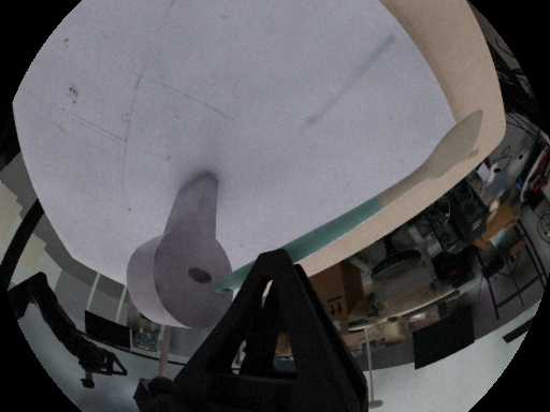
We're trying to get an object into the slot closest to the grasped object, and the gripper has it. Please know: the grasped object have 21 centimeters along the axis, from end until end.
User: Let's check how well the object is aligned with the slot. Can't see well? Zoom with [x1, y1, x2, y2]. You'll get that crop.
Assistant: [160, 230, 270, 340]
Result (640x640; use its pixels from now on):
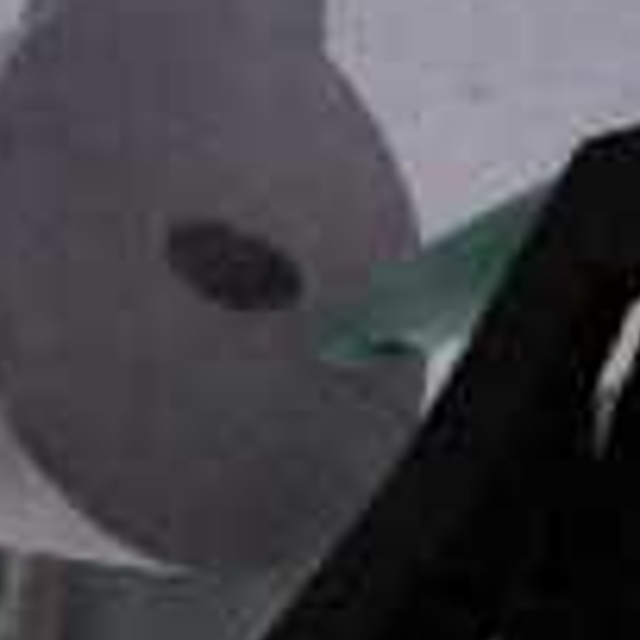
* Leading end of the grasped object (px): (321, 350)
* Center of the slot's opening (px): (236, 268)
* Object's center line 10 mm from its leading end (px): (389, 320)
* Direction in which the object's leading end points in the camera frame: [-0.85, 0.50, 0.18]
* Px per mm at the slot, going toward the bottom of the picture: 8.9
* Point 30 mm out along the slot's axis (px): (444, 228)
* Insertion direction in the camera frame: [-0.87, 0.33, 0.36]
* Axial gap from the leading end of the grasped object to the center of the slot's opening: 7.1 mm
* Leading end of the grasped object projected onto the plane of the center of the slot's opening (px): (276, 354)
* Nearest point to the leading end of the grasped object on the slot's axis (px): (279, 260)
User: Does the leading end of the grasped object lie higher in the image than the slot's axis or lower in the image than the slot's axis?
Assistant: Lower
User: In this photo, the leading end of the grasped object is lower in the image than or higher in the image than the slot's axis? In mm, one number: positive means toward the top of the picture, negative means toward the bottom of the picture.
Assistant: -10.3
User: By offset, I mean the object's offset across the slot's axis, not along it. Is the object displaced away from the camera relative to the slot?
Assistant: Yes
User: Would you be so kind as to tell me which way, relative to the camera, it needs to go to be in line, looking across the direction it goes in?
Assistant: Toward the camera
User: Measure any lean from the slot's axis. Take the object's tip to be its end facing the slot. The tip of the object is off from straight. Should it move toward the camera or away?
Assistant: away
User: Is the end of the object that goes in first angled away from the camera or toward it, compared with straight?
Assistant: toward
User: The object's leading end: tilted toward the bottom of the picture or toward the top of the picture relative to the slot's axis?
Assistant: Down
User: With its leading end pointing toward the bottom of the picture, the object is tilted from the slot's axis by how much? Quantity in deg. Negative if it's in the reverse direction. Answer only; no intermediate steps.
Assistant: 13
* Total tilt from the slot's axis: 14°
